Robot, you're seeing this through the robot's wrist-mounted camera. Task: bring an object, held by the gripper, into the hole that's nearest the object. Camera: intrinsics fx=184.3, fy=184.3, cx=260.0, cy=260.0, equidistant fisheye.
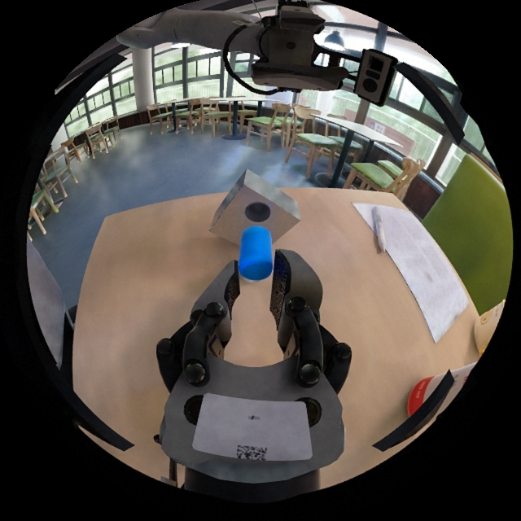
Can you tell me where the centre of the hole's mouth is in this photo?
(257, 212)

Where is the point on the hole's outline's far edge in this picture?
(257, 222)

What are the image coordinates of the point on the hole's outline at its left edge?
(244, 211)

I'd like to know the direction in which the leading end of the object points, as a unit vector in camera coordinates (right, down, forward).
[0.00, -0.75, 0.66]

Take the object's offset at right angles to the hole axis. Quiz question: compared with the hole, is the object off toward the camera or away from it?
Toward it

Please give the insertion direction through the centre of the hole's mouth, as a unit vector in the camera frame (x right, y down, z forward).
[0.03, -0.80, 0.60]

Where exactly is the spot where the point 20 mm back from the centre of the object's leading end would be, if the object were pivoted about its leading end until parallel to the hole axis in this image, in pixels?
(255, 256)

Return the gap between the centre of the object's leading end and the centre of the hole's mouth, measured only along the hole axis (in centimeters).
3.79 cm

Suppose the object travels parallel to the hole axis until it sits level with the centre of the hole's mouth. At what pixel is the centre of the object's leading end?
(258, 209)

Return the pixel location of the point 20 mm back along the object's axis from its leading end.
(255, 255)

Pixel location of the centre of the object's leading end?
(256, 237)

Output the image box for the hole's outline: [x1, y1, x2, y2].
[244, 202, 270, 222]

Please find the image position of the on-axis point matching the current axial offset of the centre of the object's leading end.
(256, 240)

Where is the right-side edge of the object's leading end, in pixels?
(271, 238)
